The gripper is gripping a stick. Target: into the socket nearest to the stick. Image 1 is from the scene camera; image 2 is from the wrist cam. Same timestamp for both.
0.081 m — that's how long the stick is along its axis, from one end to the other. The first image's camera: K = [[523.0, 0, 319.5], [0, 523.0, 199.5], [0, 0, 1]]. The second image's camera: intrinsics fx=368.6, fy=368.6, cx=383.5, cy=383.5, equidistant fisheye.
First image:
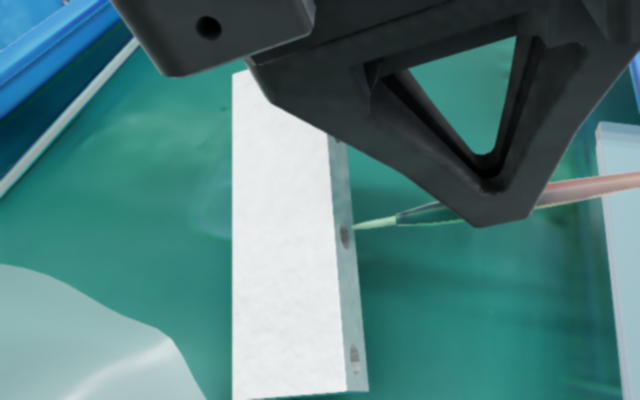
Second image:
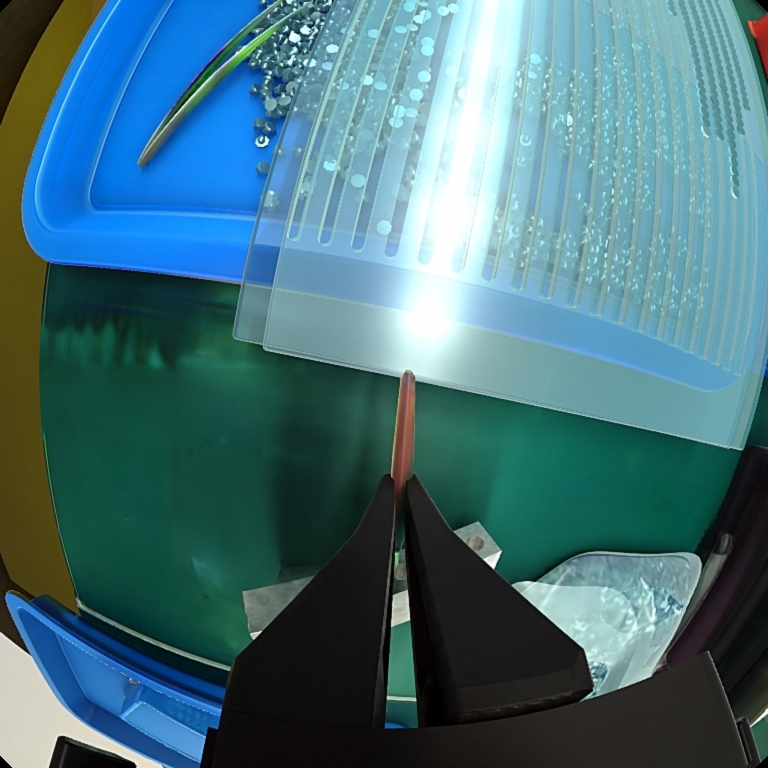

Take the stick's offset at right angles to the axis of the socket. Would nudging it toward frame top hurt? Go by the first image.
Yes
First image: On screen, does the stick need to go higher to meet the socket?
No
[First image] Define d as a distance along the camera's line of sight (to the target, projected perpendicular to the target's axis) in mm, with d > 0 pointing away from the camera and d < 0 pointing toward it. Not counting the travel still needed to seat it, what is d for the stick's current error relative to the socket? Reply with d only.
1.5
